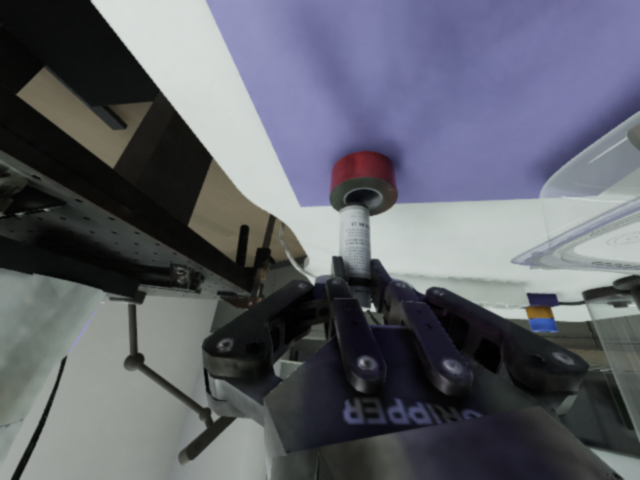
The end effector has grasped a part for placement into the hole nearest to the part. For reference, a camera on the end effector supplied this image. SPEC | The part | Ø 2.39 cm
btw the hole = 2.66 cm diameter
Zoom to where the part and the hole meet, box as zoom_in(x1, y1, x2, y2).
zoom_in(280, 140, 470, 330)
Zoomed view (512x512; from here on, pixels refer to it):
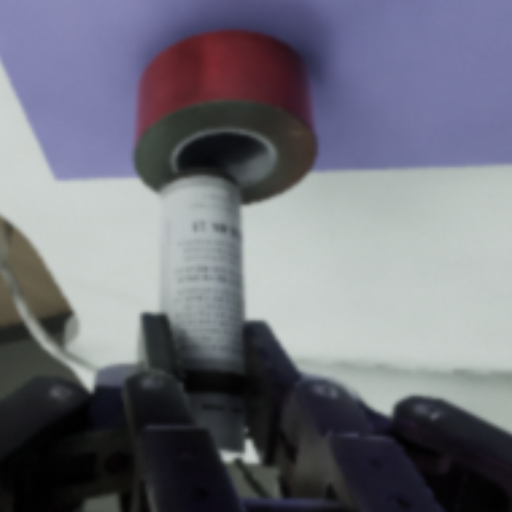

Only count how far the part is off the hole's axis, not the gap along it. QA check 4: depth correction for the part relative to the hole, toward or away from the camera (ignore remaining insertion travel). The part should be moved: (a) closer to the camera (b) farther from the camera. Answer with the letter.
a

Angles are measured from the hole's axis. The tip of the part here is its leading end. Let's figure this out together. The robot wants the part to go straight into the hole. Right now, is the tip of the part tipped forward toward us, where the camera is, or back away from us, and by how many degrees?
Forward toward us, 3 degrees.

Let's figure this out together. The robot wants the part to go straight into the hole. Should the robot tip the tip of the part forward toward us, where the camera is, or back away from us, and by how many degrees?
Back away from us, 3 degrees.

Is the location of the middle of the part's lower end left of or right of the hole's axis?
left
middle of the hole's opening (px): (223, 161)
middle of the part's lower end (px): (199, 185)
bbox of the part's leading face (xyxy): [160, 164, 239, 204]
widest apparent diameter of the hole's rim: 95 px
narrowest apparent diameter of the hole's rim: 54 px
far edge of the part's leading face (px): (200, 204)
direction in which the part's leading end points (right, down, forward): [0.05, -0.93, 0.37]
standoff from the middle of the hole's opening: 2 mm
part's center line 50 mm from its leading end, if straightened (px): (197, 343)
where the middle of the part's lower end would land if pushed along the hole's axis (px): (199, 180)
